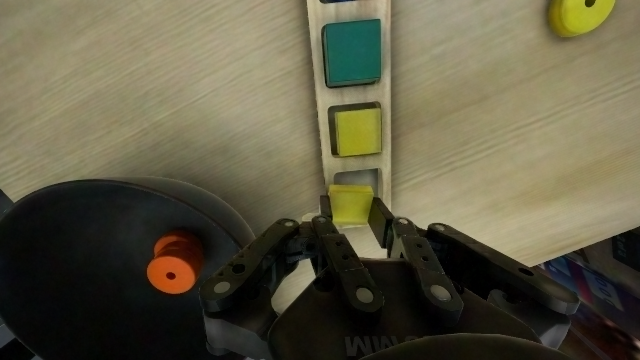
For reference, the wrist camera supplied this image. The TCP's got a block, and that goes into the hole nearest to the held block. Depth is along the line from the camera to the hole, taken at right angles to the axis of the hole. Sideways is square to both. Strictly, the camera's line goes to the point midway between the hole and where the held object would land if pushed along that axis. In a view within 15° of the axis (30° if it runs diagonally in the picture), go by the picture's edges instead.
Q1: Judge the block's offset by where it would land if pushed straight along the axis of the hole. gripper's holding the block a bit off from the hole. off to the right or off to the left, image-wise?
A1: to the left

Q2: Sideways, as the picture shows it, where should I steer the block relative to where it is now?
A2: Further right

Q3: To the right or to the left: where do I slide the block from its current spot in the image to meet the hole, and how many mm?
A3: To the right, 11.0 mm

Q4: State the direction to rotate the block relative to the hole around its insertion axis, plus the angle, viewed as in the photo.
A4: counterclockwise, 9°

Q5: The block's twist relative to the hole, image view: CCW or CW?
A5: CW

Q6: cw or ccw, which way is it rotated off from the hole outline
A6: cw

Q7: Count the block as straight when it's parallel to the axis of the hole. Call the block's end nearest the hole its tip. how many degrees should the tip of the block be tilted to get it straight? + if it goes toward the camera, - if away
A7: -13°

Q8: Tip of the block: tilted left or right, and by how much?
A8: Right by 7°
